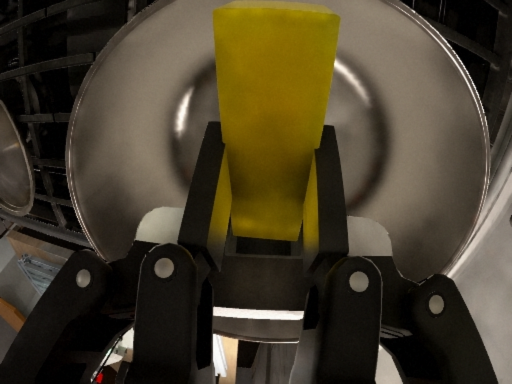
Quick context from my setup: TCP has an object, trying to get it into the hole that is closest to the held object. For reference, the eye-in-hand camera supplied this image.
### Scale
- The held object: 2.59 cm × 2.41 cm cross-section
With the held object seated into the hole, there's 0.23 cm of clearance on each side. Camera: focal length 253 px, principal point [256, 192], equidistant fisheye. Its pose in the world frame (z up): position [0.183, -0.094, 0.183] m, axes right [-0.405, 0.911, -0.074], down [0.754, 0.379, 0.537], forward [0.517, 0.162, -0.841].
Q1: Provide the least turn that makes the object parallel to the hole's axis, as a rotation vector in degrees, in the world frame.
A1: [-4, 9, -1]

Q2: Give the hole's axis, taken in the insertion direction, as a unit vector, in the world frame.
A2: [0.84, 0.34, -0.42]

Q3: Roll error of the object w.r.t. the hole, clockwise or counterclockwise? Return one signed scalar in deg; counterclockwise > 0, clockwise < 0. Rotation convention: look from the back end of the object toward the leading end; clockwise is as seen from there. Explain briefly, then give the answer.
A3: Across its leading end, its midline runs from [237, 212] to [297, 217]
Matched to the hole, that would run from [237, 214] to [297, 216]
So it's rolled about 3° clockwise
Final answer: -3

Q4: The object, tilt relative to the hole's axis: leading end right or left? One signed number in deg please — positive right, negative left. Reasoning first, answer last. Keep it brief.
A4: Leading end at [267, 215]
50 mm back along its center line: [273, 109]
If it were straight, that would be at [274, 128]
The difference has a component of 2.7 px left
At about 3.62 px/mm, that's 2.7 / 3.62 = 0.7 mm
Its back end leans asin(0.7 / 50) = 1° that way, so its leading end points right
Final answer: +1

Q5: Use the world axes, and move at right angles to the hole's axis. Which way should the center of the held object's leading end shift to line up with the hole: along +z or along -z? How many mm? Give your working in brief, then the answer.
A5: Move right ≈ -0.4 mm, along [-0.37, 0.93, 0.02]
Move to the far side ≈ -2.0 mm, along [-0.40, -0.14, -0.91]
z: -0.4 × 0.02 + -2.0 × -0.91 = 1.8 mm
Final answer: 1.8 mm +z

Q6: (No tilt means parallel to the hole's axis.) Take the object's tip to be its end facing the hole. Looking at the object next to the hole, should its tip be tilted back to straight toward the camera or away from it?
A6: Its tip should be tilted back away from the camera.

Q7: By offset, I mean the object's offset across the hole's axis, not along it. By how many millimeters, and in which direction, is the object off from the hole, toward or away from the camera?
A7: 2.0 mm away from the camera

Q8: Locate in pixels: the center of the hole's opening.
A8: [265, 223]

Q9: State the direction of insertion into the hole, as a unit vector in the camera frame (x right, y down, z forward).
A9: [0.00, 0.53, 0.85]

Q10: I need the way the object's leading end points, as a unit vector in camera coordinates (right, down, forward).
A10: [0.00, 0.68, 0.74]

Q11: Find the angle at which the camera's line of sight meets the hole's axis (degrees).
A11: 25

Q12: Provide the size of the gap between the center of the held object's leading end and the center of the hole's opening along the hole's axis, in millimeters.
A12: 4.0

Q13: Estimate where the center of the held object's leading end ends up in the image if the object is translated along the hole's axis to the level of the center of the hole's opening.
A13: [266, 219]
